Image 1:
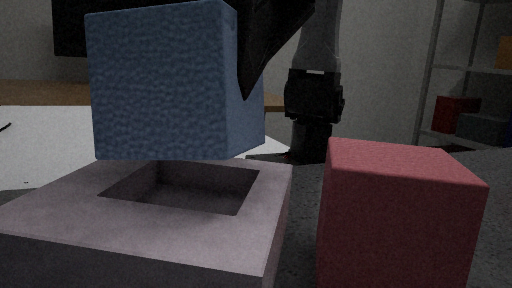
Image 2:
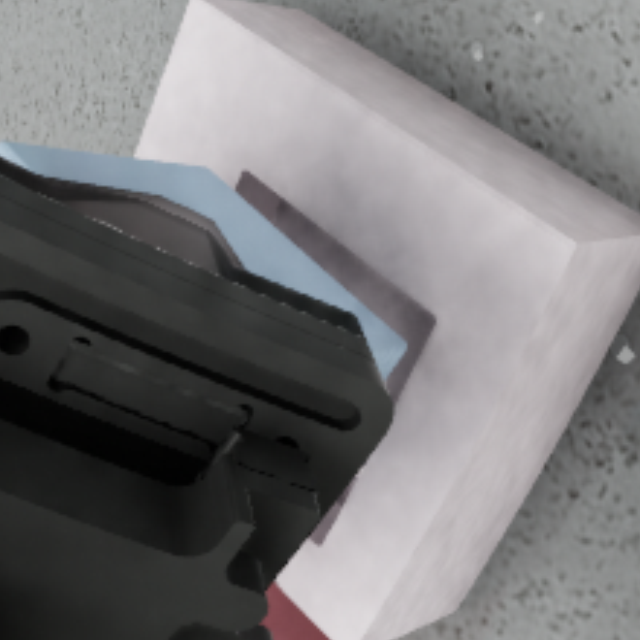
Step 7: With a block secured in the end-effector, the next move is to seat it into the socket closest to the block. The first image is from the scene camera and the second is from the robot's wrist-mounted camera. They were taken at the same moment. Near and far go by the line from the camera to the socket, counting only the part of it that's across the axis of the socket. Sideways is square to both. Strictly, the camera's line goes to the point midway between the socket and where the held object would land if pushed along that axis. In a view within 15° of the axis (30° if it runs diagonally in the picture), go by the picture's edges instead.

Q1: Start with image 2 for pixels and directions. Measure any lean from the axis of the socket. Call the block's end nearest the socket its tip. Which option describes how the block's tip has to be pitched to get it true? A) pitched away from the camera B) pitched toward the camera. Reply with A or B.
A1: B
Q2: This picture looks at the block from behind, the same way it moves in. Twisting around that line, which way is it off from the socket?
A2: Clockwise.
